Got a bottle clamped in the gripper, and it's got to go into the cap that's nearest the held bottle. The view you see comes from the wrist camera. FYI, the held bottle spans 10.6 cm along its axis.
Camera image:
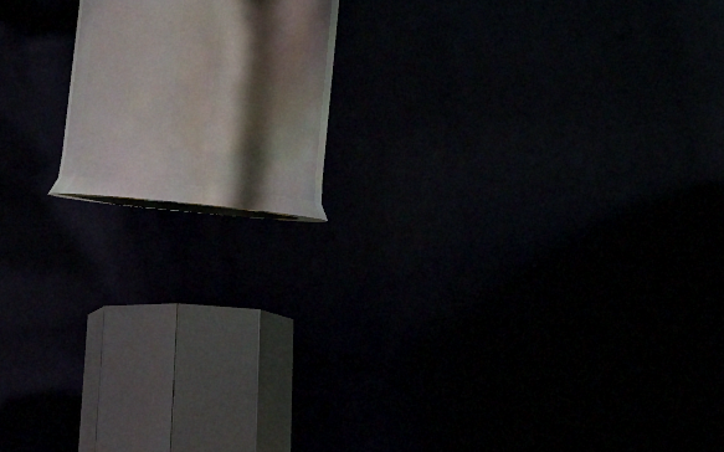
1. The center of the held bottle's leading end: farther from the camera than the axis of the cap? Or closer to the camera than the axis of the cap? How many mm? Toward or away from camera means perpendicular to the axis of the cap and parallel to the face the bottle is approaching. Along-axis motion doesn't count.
Unclear from this view: somewhere between 9.0 mm closer and 5.0 mm farther. A closer look or another angle would help.
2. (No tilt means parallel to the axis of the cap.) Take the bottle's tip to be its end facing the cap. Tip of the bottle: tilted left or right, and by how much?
Left by 4°
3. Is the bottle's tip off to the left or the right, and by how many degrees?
The left, 4°
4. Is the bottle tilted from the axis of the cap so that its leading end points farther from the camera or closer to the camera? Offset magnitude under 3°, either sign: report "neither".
Farther
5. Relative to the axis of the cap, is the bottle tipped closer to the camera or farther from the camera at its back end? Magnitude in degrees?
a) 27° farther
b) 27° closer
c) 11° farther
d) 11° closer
d
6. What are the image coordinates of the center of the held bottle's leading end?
(190, 315)
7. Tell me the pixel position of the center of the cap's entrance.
(189, 208)
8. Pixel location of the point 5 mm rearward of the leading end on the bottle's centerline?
(188, 375)
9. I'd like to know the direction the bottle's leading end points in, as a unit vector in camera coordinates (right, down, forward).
[0.02, -0.96, 0.27]
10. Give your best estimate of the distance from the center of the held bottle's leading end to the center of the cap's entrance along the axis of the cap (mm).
9.0
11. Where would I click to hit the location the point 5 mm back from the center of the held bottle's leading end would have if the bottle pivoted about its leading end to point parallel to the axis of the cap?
(184, 375)
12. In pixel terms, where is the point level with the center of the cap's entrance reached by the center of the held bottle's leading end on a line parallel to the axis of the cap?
(201, 209)
